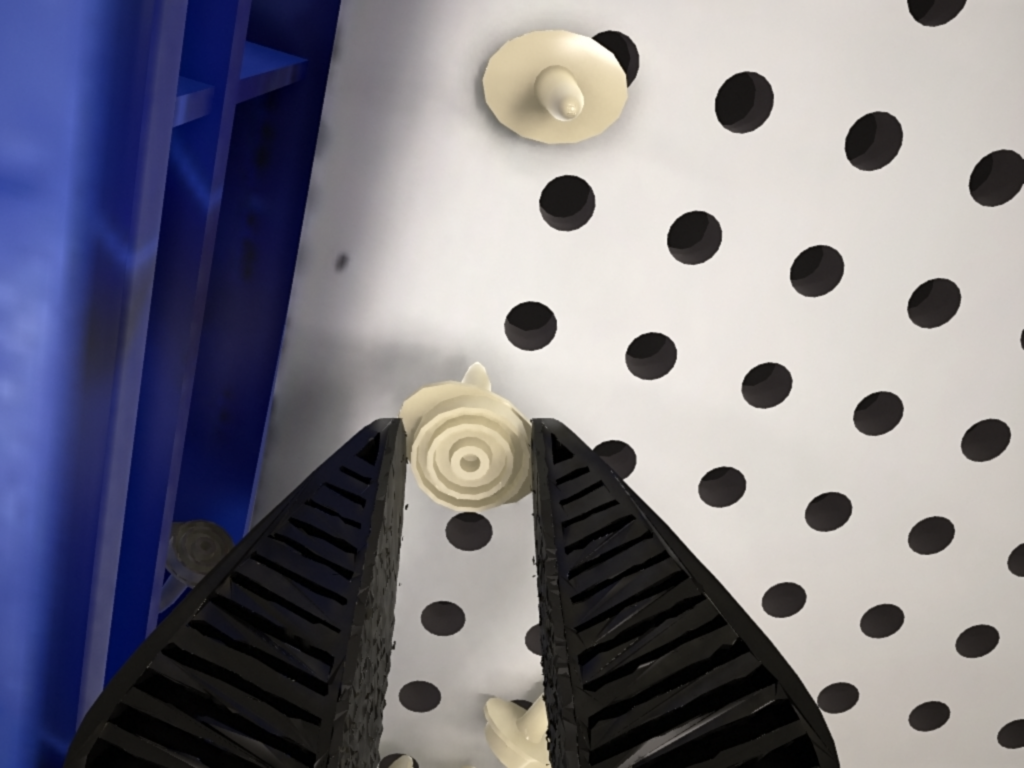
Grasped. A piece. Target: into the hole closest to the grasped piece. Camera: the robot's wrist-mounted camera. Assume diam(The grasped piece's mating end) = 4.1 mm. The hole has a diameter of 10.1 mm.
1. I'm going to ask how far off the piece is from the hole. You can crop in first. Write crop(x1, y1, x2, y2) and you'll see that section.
crop(420, 250, 650, 480)
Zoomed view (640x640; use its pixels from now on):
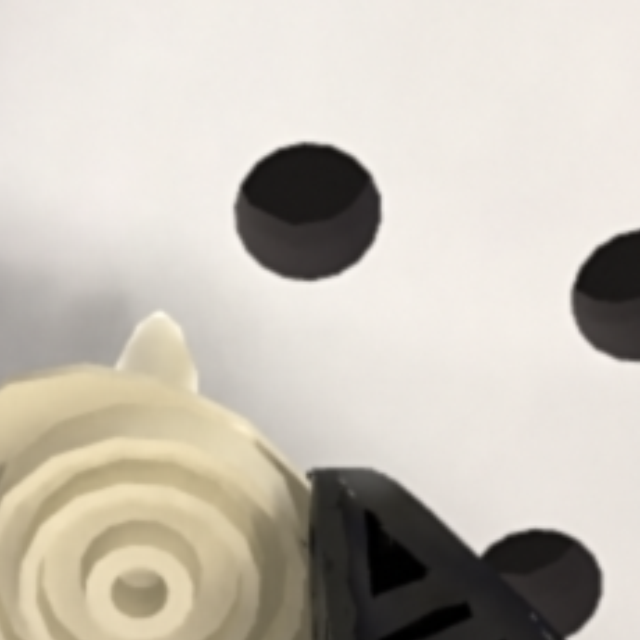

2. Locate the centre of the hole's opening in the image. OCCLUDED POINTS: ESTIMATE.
(308, 212)

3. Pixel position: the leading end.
(160, 310)

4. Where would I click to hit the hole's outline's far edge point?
(309, 281)

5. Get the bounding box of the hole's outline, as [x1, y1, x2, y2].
[234, 141, 381, 281]

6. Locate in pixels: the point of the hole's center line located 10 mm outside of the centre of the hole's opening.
(314, 266)

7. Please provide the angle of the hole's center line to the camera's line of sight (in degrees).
21°

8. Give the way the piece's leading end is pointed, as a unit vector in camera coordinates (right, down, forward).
[-0.01, -0.40, 0.92]

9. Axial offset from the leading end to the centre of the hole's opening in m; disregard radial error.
0.0090 m

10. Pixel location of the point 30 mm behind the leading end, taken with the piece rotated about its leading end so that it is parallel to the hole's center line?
(148, 527)

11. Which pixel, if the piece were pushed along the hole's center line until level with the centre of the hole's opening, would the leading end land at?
(162, 259)

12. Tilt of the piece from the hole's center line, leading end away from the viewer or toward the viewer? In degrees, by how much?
Away, 1°

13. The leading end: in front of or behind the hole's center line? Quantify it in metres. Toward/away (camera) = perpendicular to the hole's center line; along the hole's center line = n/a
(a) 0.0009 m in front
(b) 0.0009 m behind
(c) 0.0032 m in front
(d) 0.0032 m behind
d

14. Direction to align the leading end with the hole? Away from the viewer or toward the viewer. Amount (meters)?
Toward, 0.0032 m

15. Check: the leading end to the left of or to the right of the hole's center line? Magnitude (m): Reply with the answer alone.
Left, 0.0101 m

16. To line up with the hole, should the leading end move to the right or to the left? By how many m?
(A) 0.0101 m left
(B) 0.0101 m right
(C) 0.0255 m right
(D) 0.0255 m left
B
